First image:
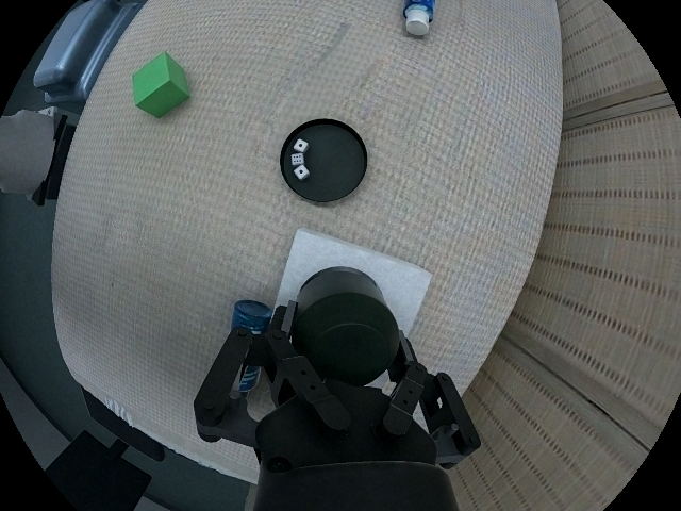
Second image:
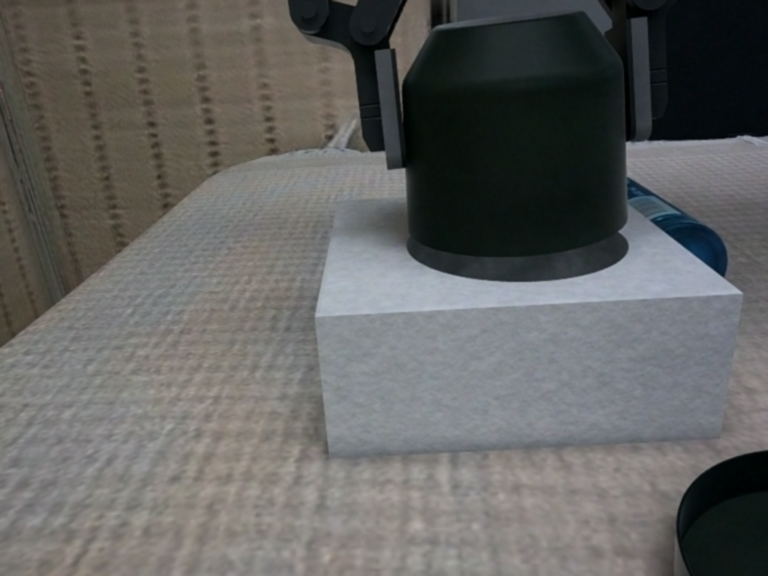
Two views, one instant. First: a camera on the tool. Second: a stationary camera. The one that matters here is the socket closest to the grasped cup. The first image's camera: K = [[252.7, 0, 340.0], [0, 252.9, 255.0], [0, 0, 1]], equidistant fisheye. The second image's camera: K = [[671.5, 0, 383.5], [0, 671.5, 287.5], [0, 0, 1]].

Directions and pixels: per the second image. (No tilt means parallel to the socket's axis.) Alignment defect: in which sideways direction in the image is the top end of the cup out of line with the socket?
Left
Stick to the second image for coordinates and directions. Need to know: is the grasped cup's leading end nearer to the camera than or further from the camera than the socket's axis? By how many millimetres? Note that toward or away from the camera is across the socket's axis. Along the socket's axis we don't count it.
further, 1.5 mm
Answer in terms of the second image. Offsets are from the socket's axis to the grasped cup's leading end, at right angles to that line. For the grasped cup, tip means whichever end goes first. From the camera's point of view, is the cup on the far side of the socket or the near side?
The far side
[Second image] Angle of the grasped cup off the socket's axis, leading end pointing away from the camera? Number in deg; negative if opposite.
1
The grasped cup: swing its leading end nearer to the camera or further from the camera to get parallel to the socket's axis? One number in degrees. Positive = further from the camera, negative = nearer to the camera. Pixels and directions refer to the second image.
-1
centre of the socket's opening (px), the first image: [340, 311]
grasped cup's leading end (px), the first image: [339, 316]
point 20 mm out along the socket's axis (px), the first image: [341, 320]
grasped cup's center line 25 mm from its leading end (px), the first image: [342, 329]
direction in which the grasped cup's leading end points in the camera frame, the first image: [-0.09, -0.15, 0.98]
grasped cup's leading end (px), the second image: [514, 218]
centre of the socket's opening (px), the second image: [514, 241]
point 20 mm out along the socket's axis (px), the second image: [515, 186]
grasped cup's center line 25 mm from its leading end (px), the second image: [511, 148]
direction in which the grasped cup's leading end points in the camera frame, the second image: [0.11, 0.91, 0.39]
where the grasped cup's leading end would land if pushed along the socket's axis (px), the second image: [513, 239]
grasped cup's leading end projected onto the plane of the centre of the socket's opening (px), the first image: [339, 312]
